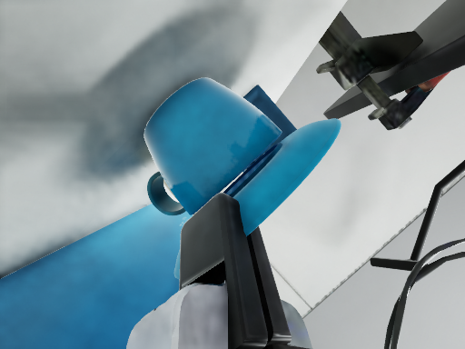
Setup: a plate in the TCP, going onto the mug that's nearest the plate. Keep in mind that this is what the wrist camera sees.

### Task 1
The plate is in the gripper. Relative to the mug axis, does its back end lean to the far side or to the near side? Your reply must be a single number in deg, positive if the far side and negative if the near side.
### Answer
-1

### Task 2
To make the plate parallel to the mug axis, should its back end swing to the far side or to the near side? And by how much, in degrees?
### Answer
Far side, 1 degree

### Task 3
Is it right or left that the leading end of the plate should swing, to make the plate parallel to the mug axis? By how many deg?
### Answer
Right, 2 degrees

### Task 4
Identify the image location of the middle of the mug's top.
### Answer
(236, 173)

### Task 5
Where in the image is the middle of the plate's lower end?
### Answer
(239, 180)

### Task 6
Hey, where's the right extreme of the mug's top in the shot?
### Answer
(281, 132)

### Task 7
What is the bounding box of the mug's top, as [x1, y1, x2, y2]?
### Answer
[190, 132, 283, 215]

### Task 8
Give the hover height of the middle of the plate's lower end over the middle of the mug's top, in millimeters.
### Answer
3.3 mm

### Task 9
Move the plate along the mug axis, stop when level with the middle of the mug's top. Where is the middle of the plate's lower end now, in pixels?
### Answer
(234, 175)

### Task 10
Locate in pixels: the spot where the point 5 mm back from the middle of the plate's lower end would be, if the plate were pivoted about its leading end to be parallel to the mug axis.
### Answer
(245, 187)

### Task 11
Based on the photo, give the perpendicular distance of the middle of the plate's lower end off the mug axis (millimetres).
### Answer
1.1 mm
